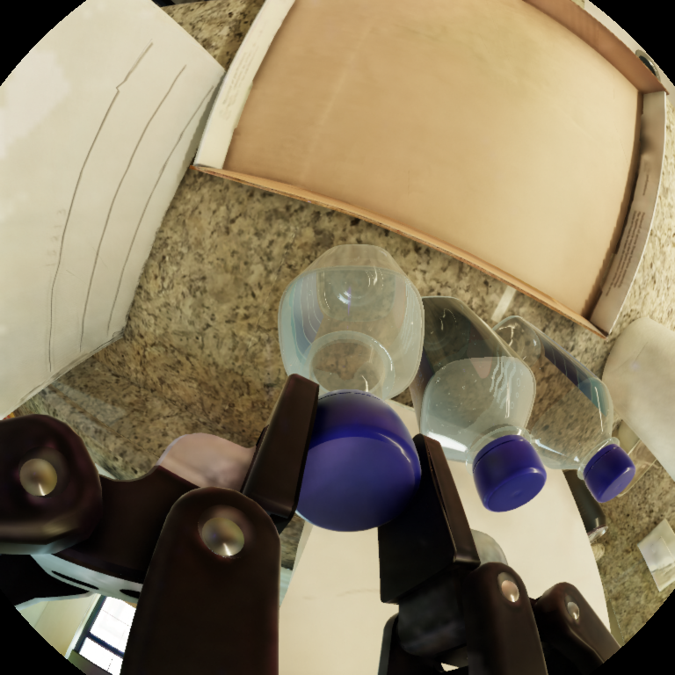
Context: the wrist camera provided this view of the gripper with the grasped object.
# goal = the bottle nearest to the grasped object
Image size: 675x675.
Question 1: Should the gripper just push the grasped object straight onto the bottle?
Not yet. Swing the grasped object's back end 5° left and 13° away from the camera, pivoting on its leading end. Move the grasped object 2.0 mm left and 2.0 mm towards the camera. Then guide it straight on.

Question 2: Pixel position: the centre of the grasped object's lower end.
(347, 437)

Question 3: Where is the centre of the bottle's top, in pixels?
(342, 408)

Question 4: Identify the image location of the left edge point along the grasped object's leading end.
(292, 433)

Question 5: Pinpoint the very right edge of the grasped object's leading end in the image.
(400, 439)

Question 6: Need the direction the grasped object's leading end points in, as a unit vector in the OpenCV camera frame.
[-0.01, -0.18, 0.98]

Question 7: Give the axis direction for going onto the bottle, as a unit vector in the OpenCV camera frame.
[0.08, -0.39, 0.92]

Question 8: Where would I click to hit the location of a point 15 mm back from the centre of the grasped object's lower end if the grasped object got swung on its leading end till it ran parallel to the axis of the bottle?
(343, 481)

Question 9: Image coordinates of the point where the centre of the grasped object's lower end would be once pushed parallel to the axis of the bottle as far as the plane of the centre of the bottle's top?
(349, 414)
